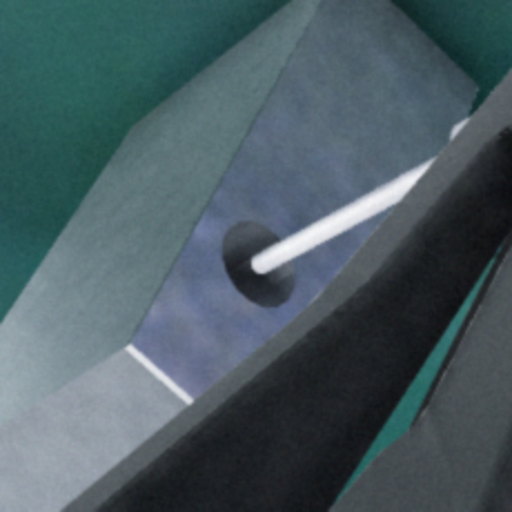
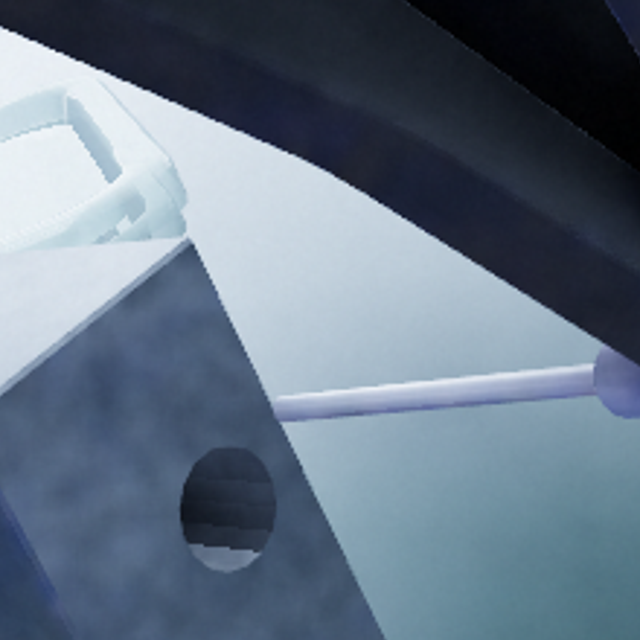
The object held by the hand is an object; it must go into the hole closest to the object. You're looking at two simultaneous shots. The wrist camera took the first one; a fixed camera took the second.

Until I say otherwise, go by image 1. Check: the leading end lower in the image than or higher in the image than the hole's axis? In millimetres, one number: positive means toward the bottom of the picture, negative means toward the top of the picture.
0.1

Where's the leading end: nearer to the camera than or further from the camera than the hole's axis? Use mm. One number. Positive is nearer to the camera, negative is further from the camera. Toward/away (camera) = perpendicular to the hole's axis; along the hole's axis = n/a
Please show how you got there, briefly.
Image 1: leading end at [257, 265], hole at [259, 263]
Image 2: leading end at [280, 409], hole at [228, 508]
Let g be the gap along the axis, d the offset away from image 1's camera, and s the offset downward in image 1
s ≈ 0.1 mm
In image 1 it looks -0.3 mm out along the axis: 0.73 g + 0.68 d = -0.3
In image 2 it looks -9.1 mm across the axis (down is positive): 0.96 d + 0.28 s = -9.1
Solving: g = 8.4 mm, d = -9.5 mm
So: 9.5

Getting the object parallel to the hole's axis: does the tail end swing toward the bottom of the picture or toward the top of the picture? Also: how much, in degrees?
up, 2 degrees

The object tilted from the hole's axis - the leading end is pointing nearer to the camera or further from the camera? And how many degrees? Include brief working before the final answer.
If it were straight, the object would be seen about 47° from end-on
It's seen about 42° from end-on
Its tail end leans 47 - 42 = 5° nearer to the camera, so its leading end points further from the camera
So: further, 5 degrees
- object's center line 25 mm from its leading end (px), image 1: [396, 189]
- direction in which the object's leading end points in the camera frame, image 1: [-0.59, 0.43, 0.69]
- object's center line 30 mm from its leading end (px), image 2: [549, 386]
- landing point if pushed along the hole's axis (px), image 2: [214, 408]
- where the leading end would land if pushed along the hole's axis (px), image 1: [213, 293]

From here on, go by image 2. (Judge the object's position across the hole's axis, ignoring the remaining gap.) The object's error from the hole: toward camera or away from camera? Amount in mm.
Toward camera, 2.4 mm.

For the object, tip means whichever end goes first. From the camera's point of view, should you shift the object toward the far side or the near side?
The far side
